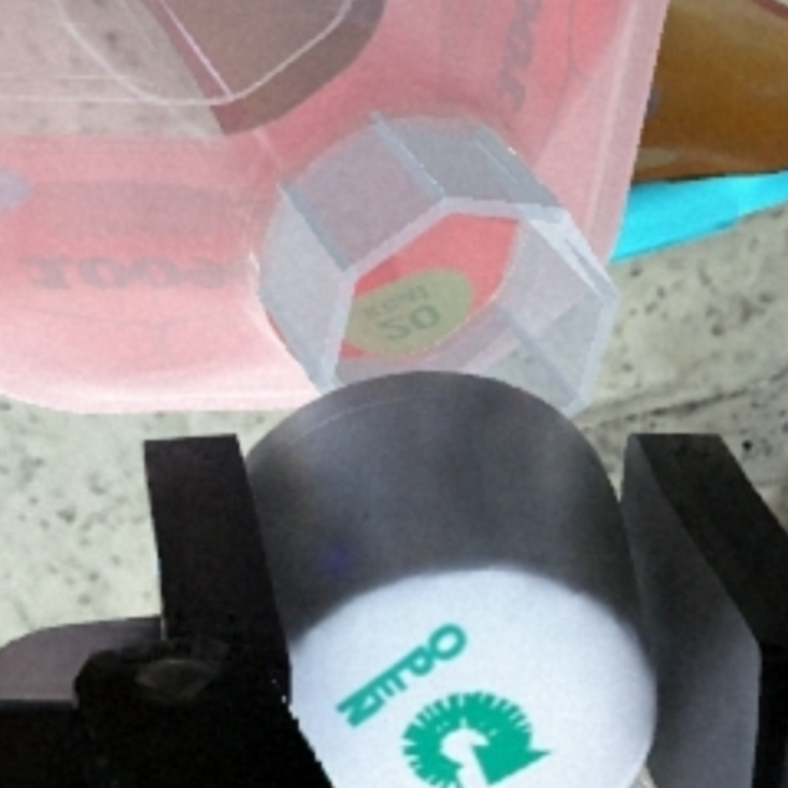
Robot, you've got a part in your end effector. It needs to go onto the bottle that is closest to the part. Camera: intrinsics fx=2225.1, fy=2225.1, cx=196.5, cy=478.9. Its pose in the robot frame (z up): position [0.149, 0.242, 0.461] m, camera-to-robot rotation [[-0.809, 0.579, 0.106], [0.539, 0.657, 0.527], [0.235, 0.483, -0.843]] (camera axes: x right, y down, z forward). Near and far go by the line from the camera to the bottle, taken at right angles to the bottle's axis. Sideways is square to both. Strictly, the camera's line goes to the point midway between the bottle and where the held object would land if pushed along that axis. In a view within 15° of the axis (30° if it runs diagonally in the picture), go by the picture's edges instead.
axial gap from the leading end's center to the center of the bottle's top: 16.4 mm
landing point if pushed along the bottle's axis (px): (351, 450)
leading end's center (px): (412, 547)
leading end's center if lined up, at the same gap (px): (539, 432)
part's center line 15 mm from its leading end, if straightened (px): (476, 651)
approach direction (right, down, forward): [-0.24, -0.48, 0.84]

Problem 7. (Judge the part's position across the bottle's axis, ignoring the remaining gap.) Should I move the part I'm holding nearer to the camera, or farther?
I should move it nearer.

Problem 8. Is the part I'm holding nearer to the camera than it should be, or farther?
It's farther than it should be.
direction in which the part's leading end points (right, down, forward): [-0.05, -0.53, 0.85]
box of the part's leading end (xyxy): [207, 370, 617, 708]

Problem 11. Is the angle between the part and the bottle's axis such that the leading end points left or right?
right

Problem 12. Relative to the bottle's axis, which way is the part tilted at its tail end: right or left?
left
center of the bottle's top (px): (468, 341)

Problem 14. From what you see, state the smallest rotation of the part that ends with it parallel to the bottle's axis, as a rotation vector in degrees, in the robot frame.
[-4, -10, 0]

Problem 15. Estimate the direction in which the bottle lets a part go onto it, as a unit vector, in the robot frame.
[0.00, 0.00, -1.00]

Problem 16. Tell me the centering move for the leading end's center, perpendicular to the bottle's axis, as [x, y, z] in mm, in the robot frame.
[-13.4, -2.1, 0.0]

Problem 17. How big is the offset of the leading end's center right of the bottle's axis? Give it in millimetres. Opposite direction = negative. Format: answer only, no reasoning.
-13.4

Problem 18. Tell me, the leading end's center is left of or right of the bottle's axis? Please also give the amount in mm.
13.4 mm left
